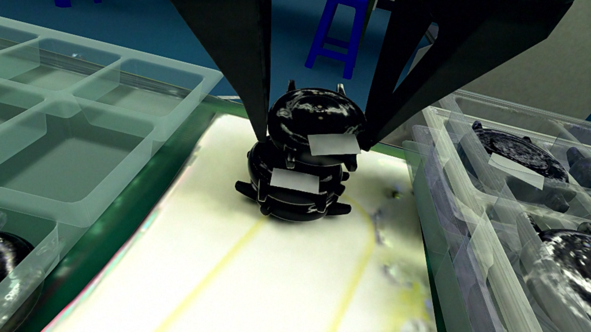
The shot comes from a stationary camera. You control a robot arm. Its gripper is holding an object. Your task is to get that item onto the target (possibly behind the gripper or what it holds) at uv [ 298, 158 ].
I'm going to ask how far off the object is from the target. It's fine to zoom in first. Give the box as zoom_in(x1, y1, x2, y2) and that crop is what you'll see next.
zoom_in(190, 60, 380, 250)
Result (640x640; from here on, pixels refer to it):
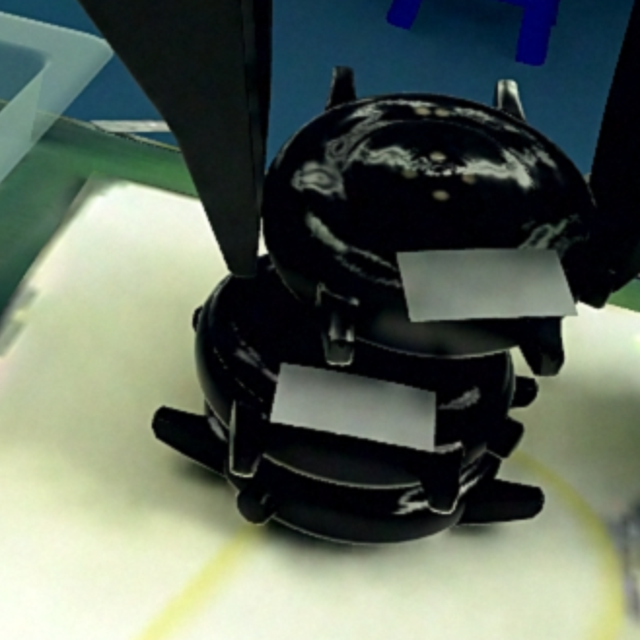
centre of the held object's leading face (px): x=425, y=243
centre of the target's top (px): x=365, y=333
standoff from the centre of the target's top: 8.9 mm
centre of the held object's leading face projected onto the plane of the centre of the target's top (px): x=410, y=295
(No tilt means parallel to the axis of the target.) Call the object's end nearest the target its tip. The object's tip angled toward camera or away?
away
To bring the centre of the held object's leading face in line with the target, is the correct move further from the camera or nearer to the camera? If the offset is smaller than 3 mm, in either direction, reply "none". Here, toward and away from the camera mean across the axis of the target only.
nearer
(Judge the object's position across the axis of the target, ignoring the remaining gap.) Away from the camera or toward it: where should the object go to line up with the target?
Toward it
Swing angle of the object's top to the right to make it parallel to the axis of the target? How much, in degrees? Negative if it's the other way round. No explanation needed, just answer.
3.0
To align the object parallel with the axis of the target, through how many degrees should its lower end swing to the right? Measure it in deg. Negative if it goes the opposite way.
-3.0
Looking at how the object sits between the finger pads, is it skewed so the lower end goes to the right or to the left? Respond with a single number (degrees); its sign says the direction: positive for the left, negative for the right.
-0.7
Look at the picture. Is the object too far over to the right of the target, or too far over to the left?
right
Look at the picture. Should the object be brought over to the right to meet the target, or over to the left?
left
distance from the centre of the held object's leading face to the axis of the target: 12.4 mm
